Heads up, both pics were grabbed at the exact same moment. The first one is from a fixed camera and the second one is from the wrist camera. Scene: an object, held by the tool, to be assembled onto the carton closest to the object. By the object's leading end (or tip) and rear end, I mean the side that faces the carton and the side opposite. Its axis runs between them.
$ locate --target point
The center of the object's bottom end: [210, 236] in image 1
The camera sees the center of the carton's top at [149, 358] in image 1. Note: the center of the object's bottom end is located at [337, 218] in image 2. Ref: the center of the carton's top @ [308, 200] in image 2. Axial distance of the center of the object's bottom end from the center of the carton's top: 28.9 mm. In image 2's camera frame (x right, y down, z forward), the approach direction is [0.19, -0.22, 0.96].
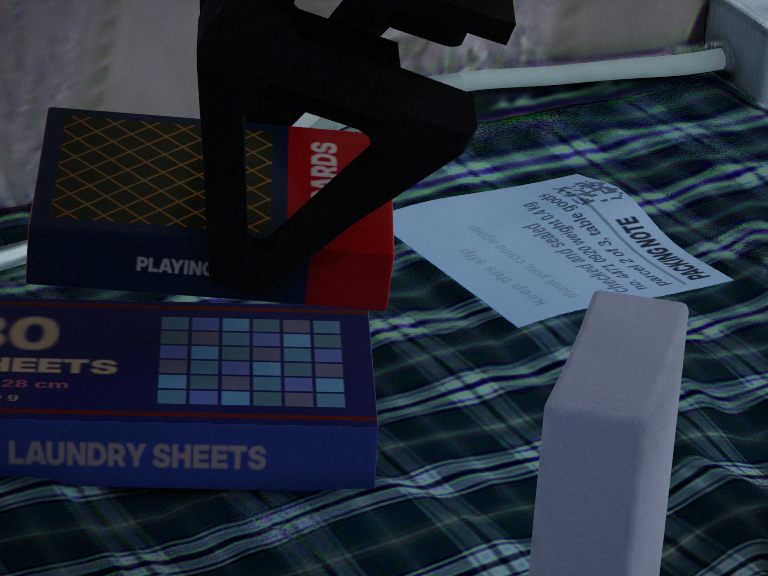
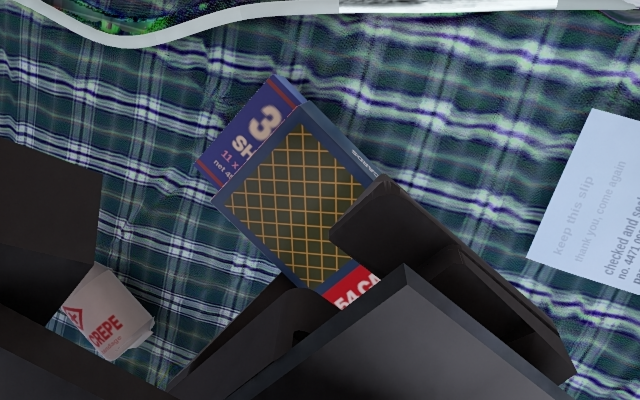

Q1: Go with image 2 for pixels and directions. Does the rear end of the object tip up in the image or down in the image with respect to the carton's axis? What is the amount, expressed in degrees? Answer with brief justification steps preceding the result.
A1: Leading end at [337, 218]
10 mm back along its center line: [332, 226]
If it were straight, that would be at [333, 224]
The difference has a component of 2.7 px down in the image
At about 2.25 px/mm, that's 2.7 / 2.25 = 1.2 mm
Its rear end leans asin(1.2 / 10) = 7° that way, so its leading end points up in the image
Final answer: Down, 7°

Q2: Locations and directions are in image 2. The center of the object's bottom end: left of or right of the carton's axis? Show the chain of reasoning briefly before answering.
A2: Leading end at [337, 218], carton at [308, 200]
Gap along the axis ≈ 28.9 mm
Pushed straight on, it lands at [345, 203]
Its miss has a component of 37.6 px right
Scale that way ≈ 1.91 px/mm
Offset = 37.6 / 1.91 = 19.7 mm
Final answer: Right

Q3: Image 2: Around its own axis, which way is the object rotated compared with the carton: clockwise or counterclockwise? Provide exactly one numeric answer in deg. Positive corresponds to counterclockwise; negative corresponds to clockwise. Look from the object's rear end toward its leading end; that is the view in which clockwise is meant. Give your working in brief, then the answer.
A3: Across its leading end, its midline runs from [265, 146] to [406, 287]
Matched to the carton, that would run from [264, 146] to [407, 287]
So it's rolled about 1° clockwise
Final answer: -1

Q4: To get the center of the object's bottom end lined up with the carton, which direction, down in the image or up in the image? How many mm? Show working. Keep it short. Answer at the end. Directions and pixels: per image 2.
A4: Leading end at [337, 218], carton at [308, 200]
Gap along the axis ≈ 28.9 mm
Pushed straight on, it lands at [345, 203]
Its miss has a component of 1.7 px down in the image
Scale that way ≈ 1.89 px/mm
Offset = 1.7 / 1.89 = 0.9 mm
Final answer: Up, 0.9 mm
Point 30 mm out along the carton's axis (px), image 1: [151, 253]
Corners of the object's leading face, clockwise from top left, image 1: [43, 163], [382, 190], [387, 313], [25, 286]
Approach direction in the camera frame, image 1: [-0.05, 0.89, 0.45]
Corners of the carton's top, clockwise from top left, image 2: [272, 71], [435, 238], [341, 317], [190, 165]
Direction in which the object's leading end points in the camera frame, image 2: [0.24, -0.33, 0.91]
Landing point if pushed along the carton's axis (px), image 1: [207, 336]

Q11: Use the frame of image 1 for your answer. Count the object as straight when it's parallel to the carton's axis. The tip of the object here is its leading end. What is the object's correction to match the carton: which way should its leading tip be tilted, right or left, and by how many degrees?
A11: Right, 3 degrees

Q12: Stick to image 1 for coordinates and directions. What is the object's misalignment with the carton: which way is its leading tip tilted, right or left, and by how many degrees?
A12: Left, 3 degrees
